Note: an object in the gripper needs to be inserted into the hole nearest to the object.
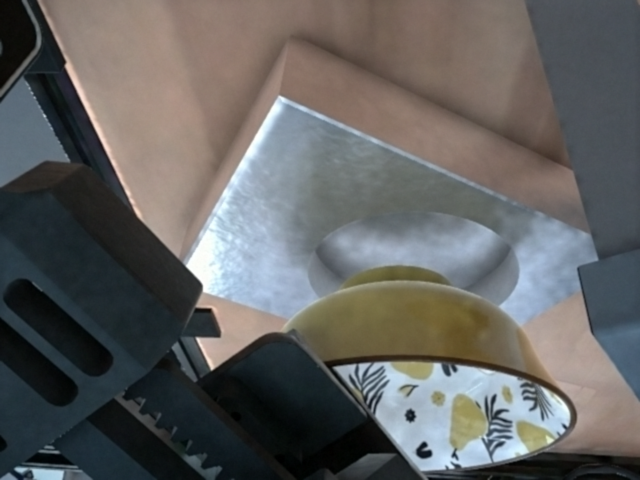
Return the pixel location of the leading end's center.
(395, 296)

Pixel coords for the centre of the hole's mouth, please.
(410, 278)

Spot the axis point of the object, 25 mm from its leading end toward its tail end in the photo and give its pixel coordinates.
(398, 350)

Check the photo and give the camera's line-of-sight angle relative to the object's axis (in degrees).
59.4

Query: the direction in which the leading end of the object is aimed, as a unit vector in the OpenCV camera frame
[0.04, -0.81, 0.59]

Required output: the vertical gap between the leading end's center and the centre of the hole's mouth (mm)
4

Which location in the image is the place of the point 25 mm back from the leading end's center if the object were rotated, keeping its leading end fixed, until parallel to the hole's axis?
(395, 350)

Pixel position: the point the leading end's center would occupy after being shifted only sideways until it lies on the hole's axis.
(411, 287)

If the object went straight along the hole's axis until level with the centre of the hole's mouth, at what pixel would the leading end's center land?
(396, 288)

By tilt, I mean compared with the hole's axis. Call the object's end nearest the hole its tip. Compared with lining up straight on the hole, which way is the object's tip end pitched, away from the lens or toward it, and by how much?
Toward the lens, 1.8°

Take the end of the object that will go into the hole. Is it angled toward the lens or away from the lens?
Toward the lens

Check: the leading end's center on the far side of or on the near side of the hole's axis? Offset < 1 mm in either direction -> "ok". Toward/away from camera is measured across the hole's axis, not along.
far side

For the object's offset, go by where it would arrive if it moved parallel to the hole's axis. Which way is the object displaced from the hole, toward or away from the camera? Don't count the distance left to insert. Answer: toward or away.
away

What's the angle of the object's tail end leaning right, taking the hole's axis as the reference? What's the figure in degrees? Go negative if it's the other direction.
+2.5
